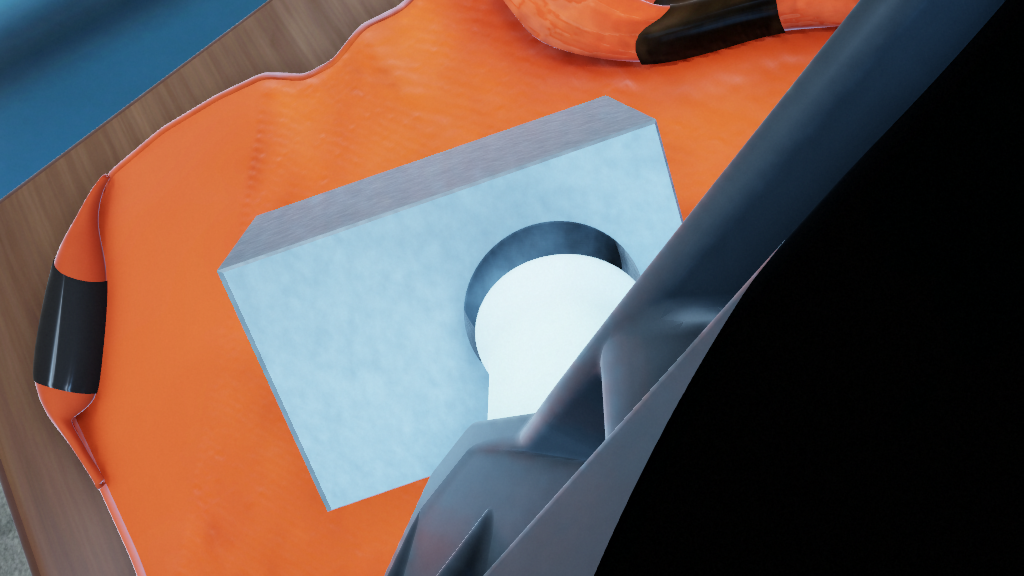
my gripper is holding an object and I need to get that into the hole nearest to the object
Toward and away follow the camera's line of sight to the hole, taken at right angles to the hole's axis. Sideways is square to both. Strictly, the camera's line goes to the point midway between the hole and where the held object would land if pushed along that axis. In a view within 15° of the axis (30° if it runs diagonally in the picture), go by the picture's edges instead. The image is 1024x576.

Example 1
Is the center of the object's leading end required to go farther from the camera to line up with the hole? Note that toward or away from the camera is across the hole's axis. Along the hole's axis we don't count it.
no
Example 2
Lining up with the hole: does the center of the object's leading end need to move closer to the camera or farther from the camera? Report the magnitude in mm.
closer, 0.7 mm
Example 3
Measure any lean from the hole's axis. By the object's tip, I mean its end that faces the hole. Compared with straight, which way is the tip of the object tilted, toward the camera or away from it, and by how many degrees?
Toward the camera, 10°
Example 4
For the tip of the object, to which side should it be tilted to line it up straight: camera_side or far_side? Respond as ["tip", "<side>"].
["tip", "far_side"]
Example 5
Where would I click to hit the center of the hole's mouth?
(555, 310)
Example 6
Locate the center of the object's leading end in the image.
(564, 329)
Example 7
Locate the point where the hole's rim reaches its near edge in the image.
(517, 230)
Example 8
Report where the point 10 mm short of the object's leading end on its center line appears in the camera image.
(567, 365)
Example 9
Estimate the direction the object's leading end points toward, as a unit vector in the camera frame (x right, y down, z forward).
[0.00, -0.52, 0.86]
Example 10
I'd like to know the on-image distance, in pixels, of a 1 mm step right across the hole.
5.8
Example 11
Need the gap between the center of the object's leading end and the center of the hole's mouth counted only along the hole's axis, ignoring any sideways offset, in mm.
7.8 mm
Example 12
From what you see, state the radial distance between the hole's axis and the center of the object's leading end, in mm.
0.7 mm
